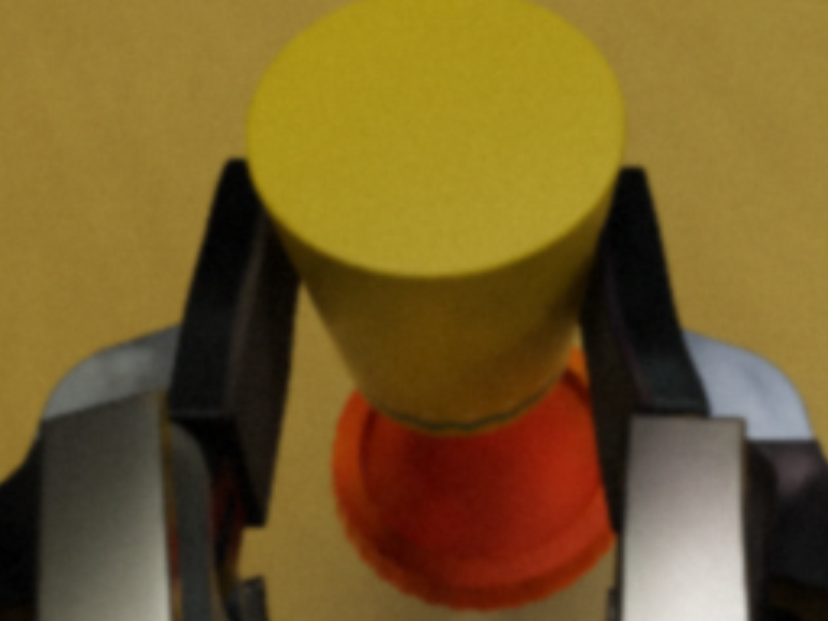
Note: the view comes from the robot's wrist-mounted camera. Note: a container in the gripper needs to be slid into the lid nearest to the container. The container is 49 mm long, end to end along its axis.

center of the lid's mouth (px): (482, 439)
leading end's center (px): (457, 329)
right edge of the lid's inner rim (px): (604, 428)
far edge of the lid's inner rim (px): (474, 340)
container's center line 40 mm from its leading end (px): (441, 164)
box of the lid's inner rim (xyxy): [362, 340, 605, 557]
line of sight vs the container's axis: 29°
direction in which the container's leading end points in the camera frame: [0.00, 0.57, 0.82]
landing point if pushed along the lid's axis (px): (464, 403)
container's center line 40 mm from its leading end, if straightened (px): (439, 132)
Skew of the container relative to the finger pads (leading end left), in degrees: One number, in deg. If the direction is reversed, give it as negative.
-3
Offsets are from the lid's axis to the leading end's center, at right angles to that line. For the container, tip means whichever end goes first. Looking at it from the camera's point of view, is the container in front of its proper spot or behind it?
behind
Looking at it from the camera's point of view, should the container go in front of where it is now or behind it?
front
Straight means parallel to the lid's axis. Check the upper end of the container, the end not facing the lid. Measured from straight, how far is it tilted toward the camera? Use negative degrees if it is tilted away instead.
7°
